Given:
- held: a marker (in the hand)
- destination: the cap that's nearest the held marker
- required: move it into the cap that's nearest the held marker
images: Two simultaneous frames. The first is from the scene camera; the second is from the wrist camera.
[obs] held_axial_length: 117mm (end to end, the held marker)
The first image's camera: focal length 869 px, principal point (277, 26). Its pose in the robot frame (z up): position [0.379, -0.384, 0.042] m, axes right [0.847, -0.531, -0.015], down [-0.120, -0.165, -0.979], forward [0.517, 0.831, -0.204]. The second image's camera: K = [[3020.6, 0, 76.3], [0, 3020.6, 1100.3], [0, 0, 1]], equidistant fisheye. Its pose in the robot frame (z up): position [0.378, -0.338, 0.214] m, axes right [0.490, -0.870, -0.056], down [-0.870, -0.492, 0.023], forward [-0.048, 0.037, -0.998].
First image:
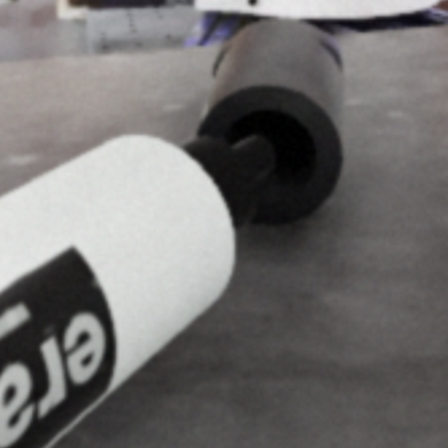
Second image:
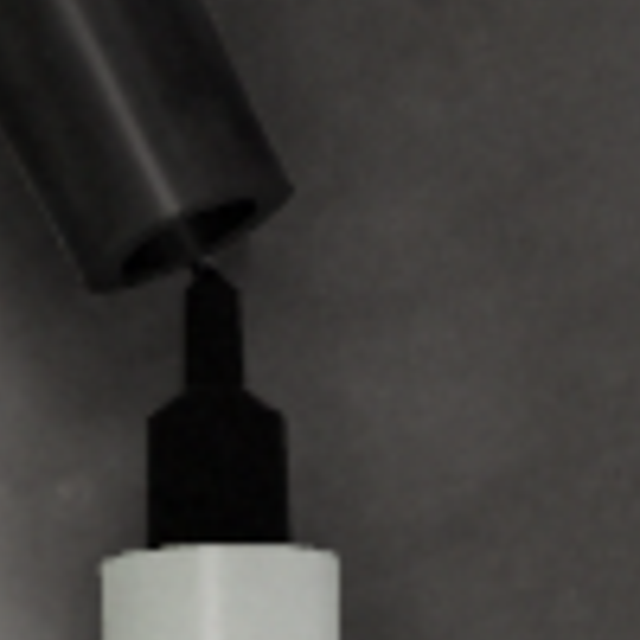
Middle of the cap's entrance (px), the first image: (267, 156)
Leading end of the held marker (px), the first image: (268, 147)
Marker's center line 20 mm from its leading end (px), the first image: (158, 222)
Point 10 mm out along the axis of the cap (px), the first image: (261, 193)
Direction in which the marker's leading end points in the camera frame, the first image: [0.46, -0.20, 0.87]
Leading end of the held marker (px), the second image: (210, 263)
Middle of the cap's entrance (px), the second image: (189, 236)
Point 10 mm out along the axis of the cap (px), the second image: (253, 362)
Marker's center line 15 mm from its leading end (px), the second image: (217, 476)
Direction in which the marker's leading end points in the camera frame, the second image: [-0.02, -1.00, -0.03]
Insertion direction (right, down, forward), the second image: [-0.43, -0.90, -0.01]
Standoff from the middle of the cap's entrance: 2.8 mm
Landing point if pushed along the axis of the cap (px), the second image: (192, 227)
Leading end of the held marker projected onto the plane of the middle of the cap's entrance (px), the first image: (269, 138)
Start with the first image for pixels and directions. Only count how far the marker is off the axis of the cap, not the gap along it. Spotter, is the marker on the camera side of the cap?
Yes
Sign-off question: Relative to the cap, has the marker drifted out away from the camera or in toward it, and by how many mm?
In toward the camera, 2.0 mm
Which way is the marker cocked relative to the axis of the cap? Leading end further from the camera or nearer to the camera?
Nearer
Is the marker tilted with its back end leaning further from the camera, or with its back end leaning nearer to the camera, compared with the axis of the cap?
Further
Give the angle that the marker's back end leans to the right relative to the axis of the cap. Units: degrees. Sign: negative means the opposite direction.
-23.9
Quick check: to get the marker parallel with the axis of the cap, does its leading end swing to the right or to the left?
Left
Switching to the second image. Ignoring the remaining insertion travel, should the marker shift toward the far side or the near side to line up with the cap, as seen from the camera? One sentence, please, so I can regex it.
It should shift toward the far side.
